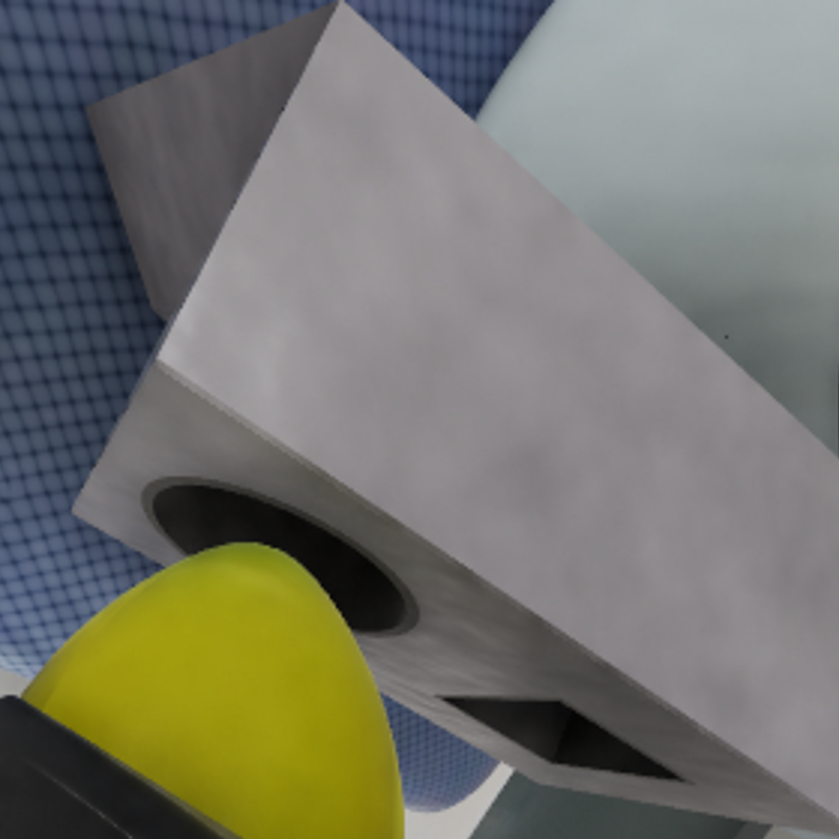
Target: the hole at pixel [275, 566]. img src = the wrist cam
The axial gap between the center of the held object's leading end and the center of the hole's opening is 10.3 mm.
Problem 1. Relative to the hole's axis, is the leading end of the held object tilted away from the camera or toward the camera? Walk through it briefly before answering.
If it were straight, the held object would be seen about 71° from end-on
It's seen about 62° from end-on
Its tail end leans 71 - 62 = 9° toward the camera, so its leading end points away from the camera
=> Away

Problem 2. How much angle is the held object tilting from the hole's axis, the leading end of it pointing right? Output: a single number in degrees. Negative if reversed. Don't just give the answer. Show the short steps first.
Leading end at [263, 554]
30 mm back along its center line: [209, 747]
If it were straight, that would be at [174, 738]
The difference has a component of 34.5 px right
At about 7.18 px/mm, that's 34.5 / 7.18 = 4.8 mm
Its tail end leans asin(4.8 / 30) = 9° that way, so its leading end points left
=> -9

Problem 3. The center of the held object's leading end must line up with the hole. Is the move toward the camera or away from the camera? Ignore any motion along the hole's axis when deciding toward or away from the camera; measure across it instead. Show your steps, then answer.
Leading end at [263, 554], hole at [275, 566]
Gap along the axis ≈ 10.3 mm
Pushed straight in, it lands at [293, 493]
Its miss has a component of 71.4 px toward the camera
Scale that way ≈ 2.16 px/mm
Offset = 71.4 / 2.16 = 33.1 mm
=> Away
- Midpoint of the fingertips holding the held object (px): [139, 785]
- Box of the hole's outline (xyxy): [152, 485, 405, 631]
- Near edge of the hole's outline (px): [301, 517]
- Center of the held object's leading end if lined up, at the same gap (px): [253, 613]
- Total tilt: 13 degrees
